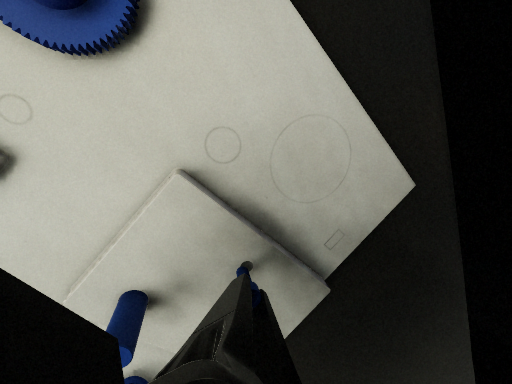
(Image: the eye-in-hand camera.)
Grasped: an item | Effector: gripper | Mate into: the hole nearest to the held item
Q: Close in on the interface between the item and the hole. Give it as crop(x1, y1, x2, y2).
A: crop(200, 210, 300, 310)
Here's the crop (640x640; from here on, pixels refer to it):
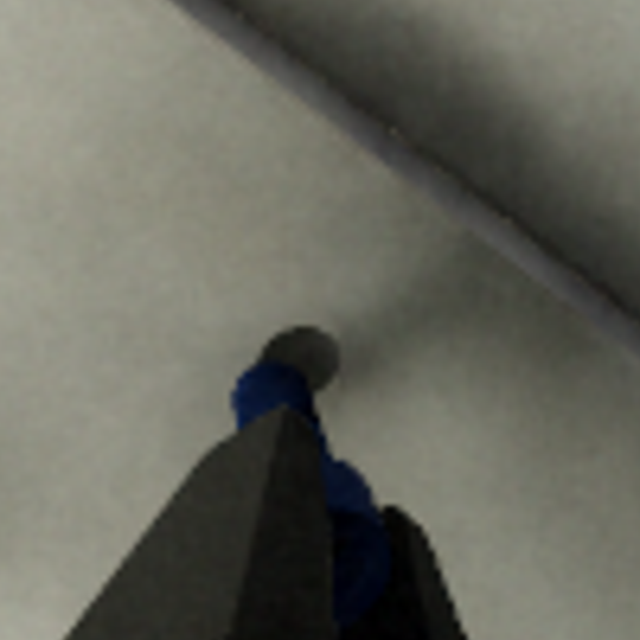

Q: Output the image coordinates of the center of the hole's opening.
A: [299, 364]

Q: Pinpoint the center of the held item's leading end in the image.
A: [269, 392]

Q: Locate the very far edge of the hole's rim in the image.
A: [309, 397]

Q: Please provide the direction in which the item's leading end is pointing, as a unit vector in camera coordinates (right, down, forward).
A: [-0.22, -0.20, 0.95]

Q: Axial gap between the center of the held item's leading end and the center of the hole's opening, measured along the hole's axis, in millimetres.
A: 2.1 mm

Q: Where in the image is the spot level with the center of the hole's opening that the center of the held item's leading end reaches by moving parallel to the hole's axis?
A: [265, 380]

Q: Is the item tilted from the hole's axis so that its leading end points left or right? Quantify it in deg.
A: Can't tell exactly from this view: somewhere between 11° left and 20° right. I'd look again from closer, or from another side.

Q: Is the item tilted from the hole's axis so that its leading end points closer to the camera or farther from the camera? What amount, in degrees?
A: Unclear from this view: somewhere between 3° closer and 28° farther. A closer look or another angle would help.
